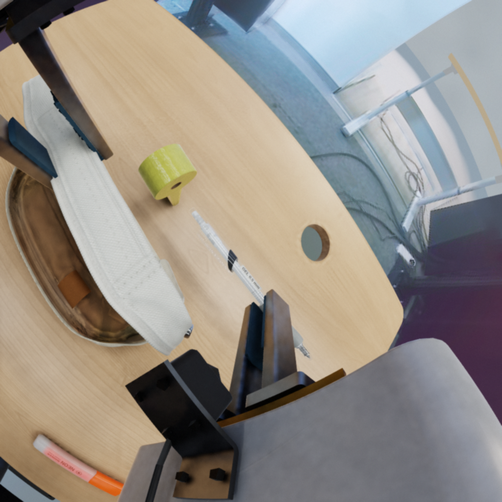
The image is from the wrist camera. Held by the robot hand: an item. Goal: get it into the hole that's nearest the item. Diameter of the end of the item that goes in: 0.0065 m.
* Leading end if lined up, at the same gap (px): (191, 209)
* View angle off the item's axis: 71°

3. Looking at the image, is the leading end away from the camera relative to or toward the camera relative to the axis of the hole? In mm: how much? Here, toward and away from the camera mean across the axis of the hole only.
Unclear from this view: probably between 8.0 mm toward and 6.0 mm away. A closer look or another angle would help.
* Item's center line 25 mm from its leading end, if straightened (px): (209, 236)
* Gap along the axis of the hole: 21.5 mm

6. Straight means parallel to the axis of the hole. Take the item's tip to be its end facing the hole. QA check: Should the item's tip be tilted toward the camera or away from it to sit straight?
The tip should be tilted 12° toward the camera.

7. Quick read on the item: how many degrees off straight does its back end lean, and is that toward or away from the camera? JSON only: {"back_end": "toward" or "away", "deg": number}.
{"back_end": "toward", "deg": 12}
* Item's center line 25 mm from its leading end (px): (210, 234)
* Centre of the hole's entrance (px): (176, 185)

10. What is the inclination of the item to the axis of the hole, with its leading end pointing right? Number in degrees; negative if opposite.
-4
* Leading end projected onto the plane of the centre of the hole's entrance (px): (176, 186)
